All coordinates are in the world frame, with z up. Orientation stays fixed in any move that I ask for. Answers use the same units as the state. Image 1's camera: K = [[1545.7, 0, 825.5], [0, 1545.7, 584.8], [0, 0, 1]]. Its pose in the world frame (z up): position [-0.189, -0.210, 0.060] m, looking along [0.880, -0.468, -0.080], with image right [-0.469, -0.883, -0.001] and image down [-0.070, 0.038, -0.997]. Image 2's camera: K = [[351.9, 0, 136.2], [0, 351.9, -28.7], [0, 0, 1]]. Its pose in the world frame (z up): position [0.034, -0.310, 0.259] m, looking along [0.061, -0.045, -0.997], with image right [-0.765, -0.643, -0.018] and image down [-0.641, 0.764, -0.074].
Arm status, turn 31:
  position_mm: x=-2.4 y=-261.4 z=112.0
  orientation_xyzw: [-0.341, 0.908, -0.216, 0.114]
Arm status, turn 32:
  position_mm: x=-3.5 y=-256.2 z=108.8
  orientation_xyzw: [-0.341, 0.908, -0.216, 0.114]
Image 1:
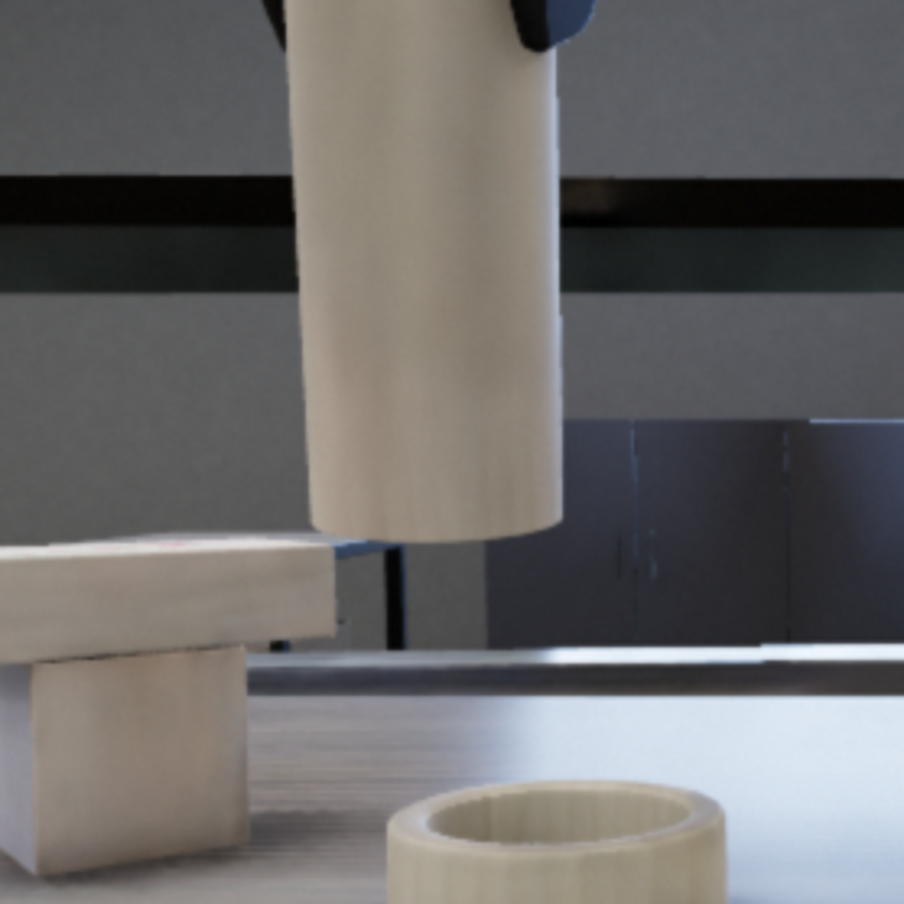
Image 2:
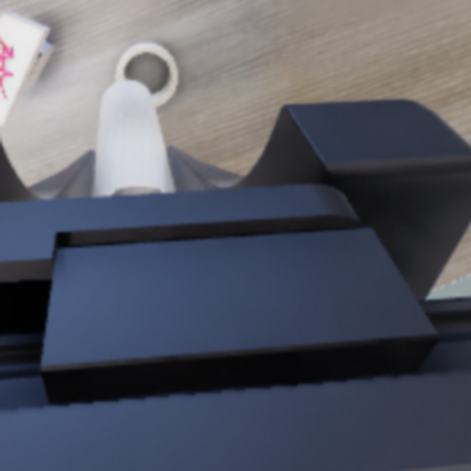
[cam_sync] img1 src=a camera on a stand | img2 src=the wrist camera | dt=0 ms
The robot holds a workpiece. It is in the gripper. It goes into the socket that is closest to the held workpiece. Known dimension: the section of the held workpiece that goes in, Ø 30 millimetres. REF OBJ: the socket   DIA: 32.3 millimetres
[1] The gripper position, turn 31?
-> x=-2.4 y=-261.4 z=112.0
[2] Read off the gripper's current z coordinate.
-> 108.8
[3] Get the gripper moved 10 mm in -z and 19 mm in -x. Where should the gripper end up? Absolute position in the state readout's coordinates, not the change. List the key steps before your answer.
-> Now at x=-3.5 y=-256.2 z=108.8
Move by x=-19.0 y=0.0 z=-10.0
x: -3.5 - 19.0 = -22.5
y: -256.2 + 0.0 = -256.2
z: 108.8 - 10.0 = 98.8
So: x=-22.5 y=-256.2 z=98.8
